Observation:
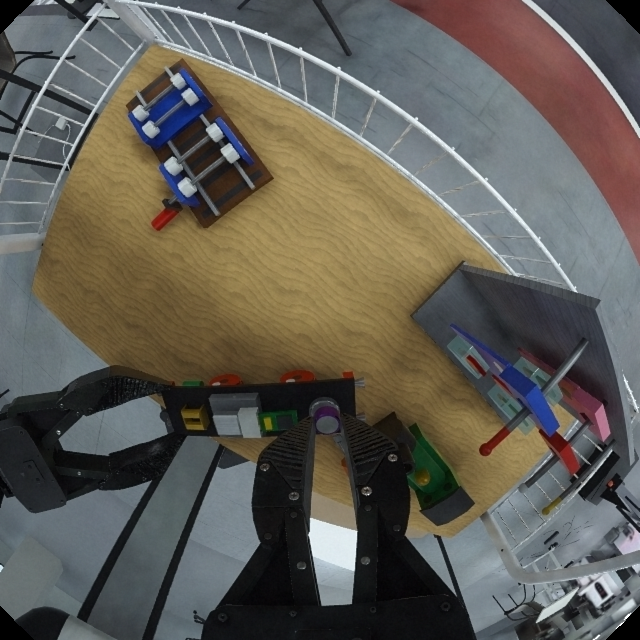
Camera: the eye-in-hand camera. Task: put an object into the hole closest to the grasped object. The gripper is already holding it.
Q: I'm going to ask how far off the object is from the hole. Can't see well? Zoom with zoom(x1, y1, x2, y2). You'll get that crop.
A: zoom(280, 350, 380, 450)
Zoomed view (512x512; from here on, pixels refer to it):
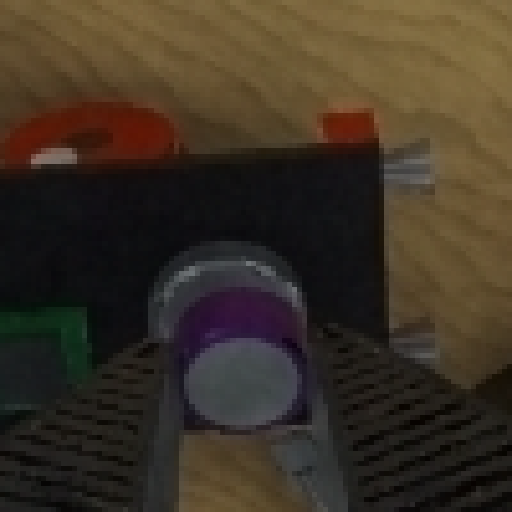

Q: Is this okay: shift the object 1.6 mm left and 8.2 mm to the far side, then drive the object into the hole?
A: Yes. It's already straight, so go ahead.

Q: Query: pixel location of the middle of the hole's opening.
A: [228, 326]

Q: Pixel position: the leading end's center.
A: [240, 339]

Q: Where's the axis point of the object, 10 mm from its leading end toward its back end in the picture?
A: [242, 384]

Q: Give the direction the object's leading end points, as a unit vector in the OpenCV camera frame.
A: [-0.01, -0.29, 0.96]

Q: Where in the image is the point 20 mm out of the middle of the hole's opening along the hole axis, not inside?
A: [231, 407]

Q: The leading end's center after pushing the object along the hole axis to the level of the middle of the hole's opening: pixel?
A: [237, 279]

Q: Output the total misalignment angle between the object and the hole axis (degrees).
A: 1 deg
